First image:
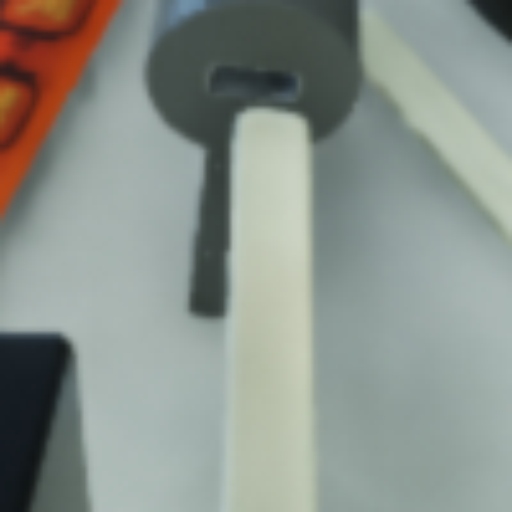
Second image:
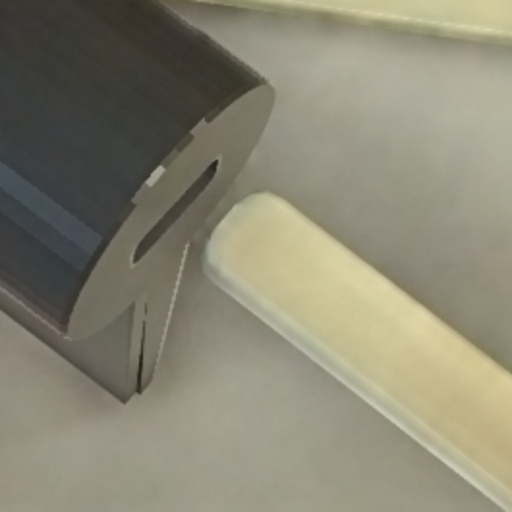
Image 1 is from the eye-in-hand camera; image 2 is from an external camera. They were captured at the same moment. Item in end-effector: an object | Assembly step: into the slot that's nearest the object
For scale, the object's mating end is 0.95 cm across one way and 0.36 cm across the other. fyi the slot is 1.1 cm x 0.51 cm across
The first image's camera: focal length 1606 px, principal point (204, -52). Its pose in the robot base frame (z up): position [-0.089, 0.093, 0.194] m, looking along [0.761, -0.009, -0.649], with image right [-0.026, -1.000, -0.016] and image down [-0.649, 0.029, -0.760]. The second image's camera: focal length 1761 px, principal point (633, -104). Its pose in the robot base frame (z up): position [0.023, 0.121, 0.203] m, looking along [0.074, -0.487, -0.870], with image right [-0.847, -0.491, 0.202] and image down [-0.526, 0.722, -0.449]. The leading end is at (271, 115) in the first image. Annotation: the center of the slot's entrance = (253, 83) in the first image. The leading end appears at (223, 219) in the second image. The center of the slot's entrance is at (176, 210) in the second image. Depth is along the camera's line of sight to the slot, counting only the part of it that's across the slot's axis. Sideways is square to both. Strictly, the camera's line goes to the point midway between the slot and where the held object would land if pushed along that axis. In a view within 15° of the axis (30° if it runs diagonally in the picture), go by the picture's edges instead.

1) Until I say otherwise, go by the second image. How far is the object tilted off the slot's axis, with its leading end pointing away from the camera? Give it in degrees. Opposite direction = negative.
-6
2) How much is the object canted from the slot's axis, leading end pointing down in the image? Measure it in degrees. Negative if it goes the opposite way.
-1
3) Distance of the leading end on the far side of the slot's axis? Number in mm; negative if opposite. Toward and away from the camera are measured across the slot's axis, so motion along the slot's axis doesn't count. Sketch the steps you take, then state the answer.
The second image: leading end at (223, 219), slot at (176, 210)
The first image: leading end at (271, 115), slot at (253, 83)
Let g be the gap along the axis, d the offset away from the second image's camera, and s the offset downward in the second image
s ≈ -1.8 mm
In the second image it looks 3.8 mm out along the axis: 0.98 g + 0.2 d = 3.8
In the first image it looks 3.9 mm out along the axis: 0.71 g + 0.69 d + 0.16 s = 3.9
Solving: g = 3.3 mm, d = 2.6 mm
Final answer: 2.6
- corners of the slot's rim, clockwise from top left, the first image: (212, 64), (299, 74), (293, 102), (207, 92)
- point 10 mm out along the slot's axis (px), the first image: (252, 142)
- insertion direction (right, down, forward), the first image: [0.04, -0.65, 0.76]
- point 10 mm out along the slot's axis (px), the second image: (267, 278)
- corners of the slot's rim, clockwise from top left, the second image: (219, 154), (214, 178), (132, 268), (135, 246)
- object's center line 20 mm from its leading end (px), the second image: (401, 357)
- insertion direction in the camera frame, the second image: [-0.82, -0.57, 0.10]
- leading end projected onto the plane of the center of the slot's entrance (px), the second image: (194, 198)
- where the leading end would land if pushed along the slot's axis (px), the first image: (271, 96)
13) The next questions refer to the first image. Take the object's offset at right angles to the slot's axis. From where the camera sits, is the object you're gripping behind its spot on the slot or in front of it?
Behind
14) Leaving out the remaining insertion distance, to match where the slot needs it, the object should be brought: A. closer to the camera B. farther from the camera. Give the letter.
A
